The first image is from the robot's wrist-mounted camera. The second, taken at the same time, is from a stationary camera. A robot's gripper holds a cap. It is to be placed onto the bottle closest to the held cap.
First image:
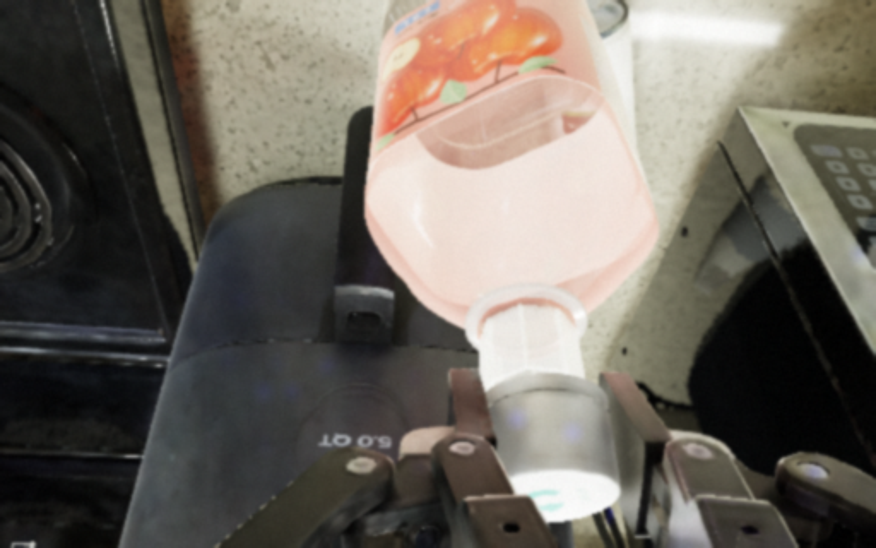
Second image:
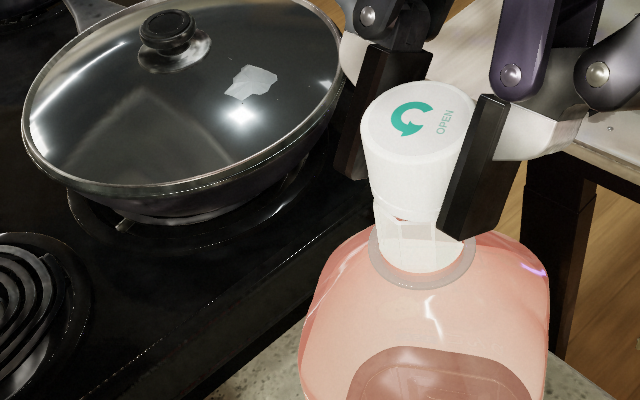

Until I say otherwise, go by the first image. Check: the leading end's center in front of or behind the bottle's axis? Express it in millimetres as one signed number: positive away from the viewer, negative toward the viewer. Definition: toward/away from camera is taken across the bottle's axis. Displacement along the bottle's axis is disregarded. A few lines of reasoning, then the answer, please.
The first image: leading end at (541, 405), bottle at (533, 396)
The second image: leading end at (425, 177), bottle at (417, 192)
Let g be the gap along the axis, d the offset away from the first image's camera, and s the offset to the right in the first image
s ≈ 1.6 mm
In the first image it looks 2.2 mm out along the axis: 0.84 g + 0.54 d = 2.2
In the second image it looks 3.9 mm out along the axis: 0.69 g - 0.62 d - 0.37 s = 3.9
Solving: g = 4.2 mm, d = -2.5 mm
=> -2.5
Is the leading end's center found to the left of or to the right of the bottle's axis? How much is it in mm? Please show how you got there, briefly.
Leading end at (541, 405), bottle at (533, 396)
Gap along the axis ≈ 4.3 mm
Pushed straight on, it lands at (539, 390)
Its miss has a component of 6.5 px to the right
Scale that way ≈ 4.08 px/mm
Offset = 6.5 / 4.08 = 1.6 mm
=> Right, 1.6 mm
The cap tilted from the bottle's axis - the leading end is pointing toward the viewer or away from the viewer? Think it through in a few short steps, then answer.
If it were straight, the cap would be seen about 58° from end-on
It's seen about 62° from end-on
Its rear end leans 62 - 58 = 4° away from the viewer, so its leading end points toward the viewer
=> Toward
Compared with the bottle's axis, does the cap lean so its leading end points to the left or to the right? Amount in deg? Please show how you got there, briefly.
Leading end at (541, 405)
20 mm back along its center line: (550, 485)
If it were straight, that would be at (551, 483)
The difference has a component of 0.7 px to the left
At about 4.55 px/mm, that's 0.7 / 4.55 = 0.2 mm
Its rear end leans asin(0.2 / 20) = 1° that way, so its leading end points to the right
=> Right, 1°
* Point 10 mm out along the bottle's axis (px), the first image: (537, 432)
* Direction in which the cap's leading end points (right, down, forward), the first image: [-0.01, -0.77, 0.64]
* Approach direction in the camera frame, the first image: [-0.01, -0.72, 0.69]
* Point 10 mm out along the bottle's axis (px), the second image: (415, 167)
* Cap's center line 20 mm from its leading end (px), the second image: (419, 126)
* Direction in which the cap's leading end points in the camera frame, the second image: [0.20, 0.63, 0.75]
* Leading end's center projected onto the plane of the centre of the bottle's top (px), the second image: (426, 188)
